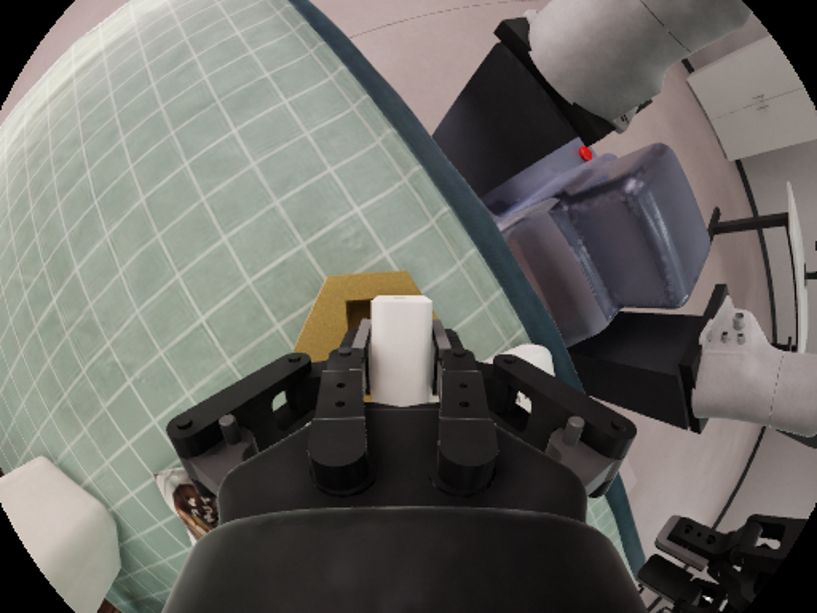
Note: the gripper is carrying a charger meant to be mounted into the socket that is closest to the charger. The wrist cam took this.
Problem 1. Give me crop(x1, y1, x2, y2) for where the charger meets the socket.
crop(290, 230, 490, 430)
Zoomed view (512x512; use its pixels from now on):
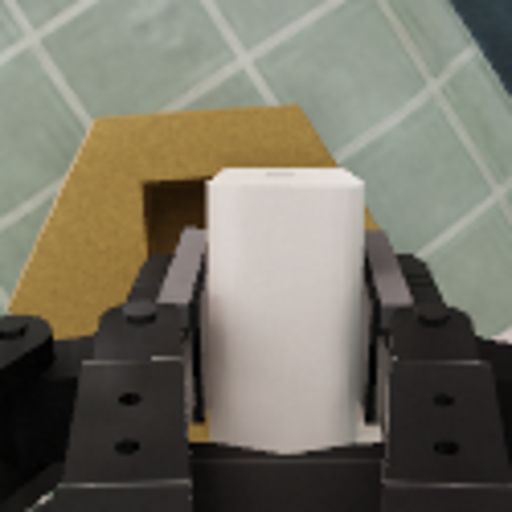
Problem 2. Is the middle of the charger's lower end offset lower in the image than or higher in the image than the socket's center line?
Higher
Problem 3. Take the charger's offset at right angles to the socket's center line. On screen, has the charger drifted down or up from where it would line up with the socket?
Up
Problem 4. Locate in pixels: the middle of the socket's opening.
(211, 288)
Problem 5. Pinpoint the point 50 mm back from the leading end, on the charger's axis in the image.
(284, 338)
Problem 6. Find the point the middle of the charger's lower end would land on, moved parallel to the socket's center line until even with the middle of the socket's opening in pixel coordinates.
(274, 272)
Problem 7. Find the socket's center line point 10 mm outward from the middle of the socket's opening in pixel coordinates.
(216, 295)
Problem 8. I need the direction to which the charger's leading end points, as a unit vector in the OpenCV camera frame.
[-0.02, -0.09, 1.00]
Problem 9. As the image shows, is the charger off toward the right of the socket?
Yes
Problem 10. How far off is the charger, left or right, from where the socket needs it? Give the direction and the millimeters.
15.0 mm right
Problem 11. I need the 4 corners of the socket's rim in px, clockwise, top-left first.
(141, 182), (262, 172), (279, 388), (162, 402)
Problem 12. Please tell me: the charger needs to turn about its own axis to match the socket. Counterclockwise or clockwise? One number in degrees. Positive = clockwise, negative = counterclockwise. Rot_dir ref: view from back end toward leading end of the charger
-4
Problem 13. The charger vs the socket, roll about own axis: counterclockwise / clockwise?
Clockwise
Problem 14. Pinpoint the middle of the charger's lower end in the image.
(284, 278)
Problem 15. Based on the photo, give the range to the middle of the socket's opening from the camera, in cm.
18.7 cm
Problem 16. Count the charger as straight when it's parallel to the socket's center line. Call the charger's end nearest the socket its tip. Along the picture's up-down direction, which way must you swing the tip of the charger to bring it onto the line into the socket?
Downward
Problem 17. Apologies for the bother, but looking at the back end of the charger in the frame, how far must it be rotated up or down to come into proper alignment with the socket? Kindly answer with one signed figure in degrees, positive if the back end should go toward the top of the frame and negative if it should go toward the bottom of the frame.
+4°
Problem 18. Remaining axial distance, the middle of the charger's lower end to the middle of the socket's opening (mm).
Hard to tell from nearly end-on: about 0 to 18 mm. A side view would settle it.
